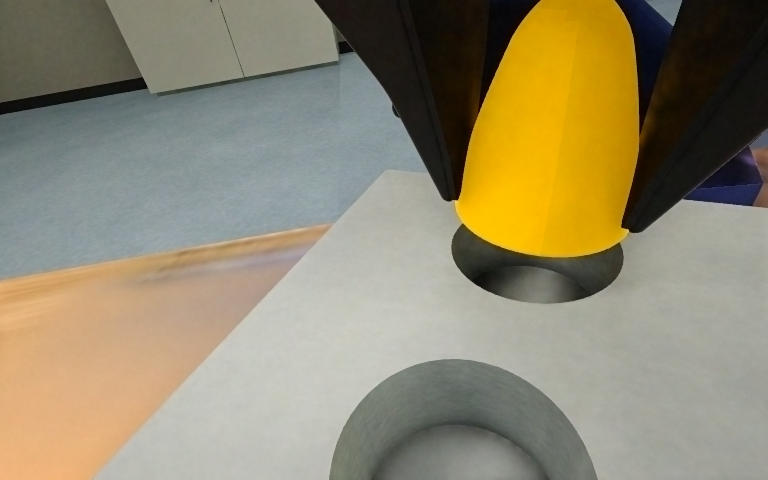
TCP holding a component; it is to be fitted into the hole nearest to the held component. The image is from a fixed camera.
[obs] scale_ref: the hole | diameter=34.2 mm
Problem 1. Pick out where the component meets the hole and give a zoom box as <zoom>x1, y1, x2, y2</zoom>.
<zoom>338, 0, 768, 430</zoom>
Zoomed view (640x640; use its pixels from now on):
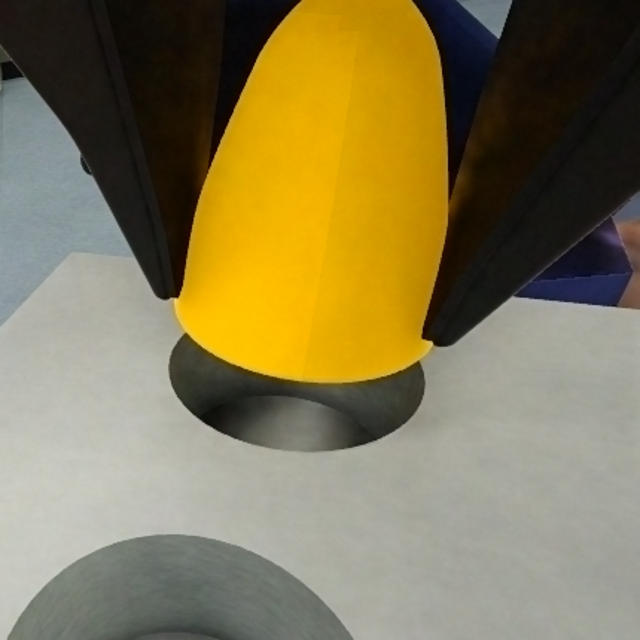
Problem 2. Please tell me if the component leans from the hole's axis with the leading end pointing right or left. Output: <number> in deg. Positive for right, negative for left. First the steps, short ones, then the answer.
Leading end at [297, 310]
30 mm back along its center line: [342, 67]
If it were straight, that would be at [320, 71]
The difference has a component of 21.6 px right
At about 10.35 px/mm, that's 21.6 / 10.35 = 2.1 mm
Its back end leans asin(2.1 / 30) = 4° that way, so its leading end points left
=> -4
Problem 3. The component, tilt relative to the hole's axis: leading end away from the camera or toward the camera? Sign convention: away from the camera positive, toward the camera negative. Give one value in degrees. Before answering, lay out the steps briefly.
If it were straight, the component would be seen about 57° from end-on
It's seen about 60° from end-on
Its back end leans 60 - 57 = 3° away from the camera, so its leading end points toward the camera
=> -3
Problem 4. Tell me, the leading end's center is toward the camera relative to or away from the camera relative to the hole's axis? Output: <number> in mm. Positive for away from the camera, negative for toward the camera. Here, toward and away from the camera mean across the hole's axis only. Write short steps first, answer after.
Leading end at [297, 310], hole at [289, 364]
Gap along the axis ≈ 9.2 mm
Pushed straight in, it lands at [292, 364]
Its miss has a component of 0.7 px away from the camera
Scale that way ≈ 4.28 px/mm
Offset = 0.7 / 4.28 = 0.2 mm
=> 0.2
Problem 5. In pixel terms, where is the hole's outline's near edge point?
[280, 450]
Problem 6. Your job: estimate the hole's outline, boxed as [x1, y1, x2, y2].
[169, 300, 424, 451]
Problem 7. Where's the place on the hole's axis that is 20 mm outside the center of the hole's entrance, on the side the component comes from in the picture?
[300, 238]
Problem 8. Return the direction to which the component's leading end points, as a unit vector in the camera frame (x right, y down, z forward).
[0.07, 0.81, 0.58]
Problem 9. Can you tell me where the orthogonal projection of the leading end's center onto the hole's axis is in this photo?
[293, 311]
